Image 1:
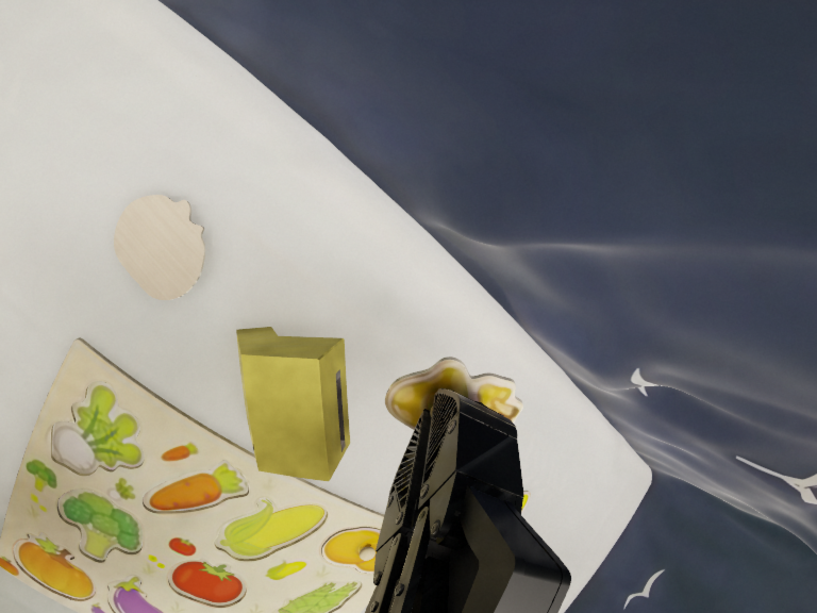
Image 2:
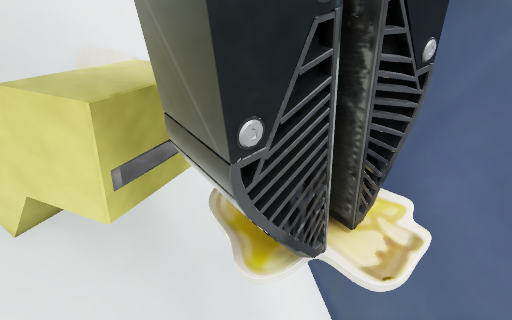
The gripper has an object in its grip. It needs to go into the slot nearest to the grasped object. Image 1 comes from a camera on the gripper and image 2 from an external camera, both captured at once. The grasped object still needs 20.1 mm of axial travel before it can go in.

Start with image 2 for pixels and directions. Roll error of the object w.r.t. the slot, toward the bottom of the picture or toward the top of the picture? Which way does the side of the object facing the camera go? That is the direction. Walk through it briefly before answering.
Across its leading end, its midline runs from [205, 203] to [220, 182]
Matched to the slot, that would run from [204, 200] to [221, 184]
So it's rolled about 12° toward the bottom of the picture
=> down

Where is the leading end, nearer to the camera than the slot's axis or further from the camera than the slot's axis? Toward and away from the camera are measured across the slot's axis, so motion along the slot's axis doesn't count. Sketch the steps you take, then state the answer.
Image 2: leading end at [213, 192], slot at [157, 155]
Image 1: leading end at [385, 400], slot at [340, 412]
Let g be the gap along the axis, d the offset away from image 2's camera, and s the offset downward in image 2
s ≈ 7.5 mm
In image 2 it looks 20.9 mm out along the axis: 0.81 g + 0.59 d - 0.02 s = 20.9
In image 1 it looks -7.0 mm across the axis (down is positive): -0.99 d + 0.14 s = -7.0
Solving: g = 20.1 mm, d = 8.1 mm
=> further

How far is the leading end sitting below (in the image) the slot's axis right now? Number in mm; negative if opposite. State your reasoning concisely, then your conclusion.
Leading end at [213, 192], slot at [157, 155]
Gap along the axis ≈ 20.1 mm
Pushed straight in, it lands at [165, 179]
Its miss has a component of 21.2 px toward the bottom of the picture
Scale that way ≈ 2.82 px/mm
Offset = 21.2 / 2.82 = 7.5 mm
=> 7.5

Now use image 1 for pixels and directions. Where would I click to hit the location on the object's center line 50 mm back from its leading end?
[487, 404]

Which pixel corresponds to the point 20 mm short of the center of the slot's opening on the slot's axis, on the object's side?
[381, 414]

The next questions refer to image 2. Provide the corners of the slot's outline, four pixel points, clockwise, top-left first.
[119, 167], [185, 131], [186, 146], [122, 185]

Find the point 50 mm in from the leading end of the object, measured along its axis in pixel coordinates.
[363, 225]

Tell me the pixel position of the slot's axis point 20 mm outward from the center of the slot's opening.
[208, 167]

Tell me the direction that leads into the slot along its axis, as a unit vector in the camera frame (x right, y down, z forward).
[-0.92, -0.20, 0.34]

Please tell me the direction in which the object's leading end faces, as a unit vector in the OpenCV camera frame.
[-0.92, -0.16, 0.35]

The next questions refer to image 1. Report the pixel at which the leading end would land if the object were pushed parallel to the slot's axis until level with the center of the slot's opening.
[346, 398]
